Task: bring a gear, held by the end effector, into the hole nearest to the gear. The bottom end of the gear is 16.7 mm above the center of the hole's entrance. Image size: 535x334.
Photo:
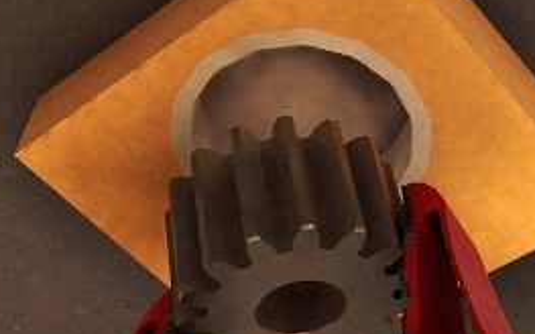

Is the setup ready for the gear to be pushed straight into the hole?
No. Swing the gear's tail end 13.2 degrees to the left and 6.8 degrees toward the viewer, pivoting on its leading end. Shift the gear 3 mm to the right and 1 mm toward the viewer. Then slide it straight in.
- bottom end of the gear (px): (280, 197)
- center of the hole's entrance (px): (300, 140)
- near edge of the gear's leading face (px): (292, 114)
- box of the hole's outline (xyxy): [188, 46, 412, 225]
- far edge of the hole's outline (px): (289, 224)
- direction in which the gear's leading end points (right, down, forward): [-0.15, -0.69, 0.71]
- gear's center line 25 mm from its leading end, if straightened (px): (267, 296)
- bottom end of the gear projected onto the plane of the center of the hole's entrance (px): (286, 142)
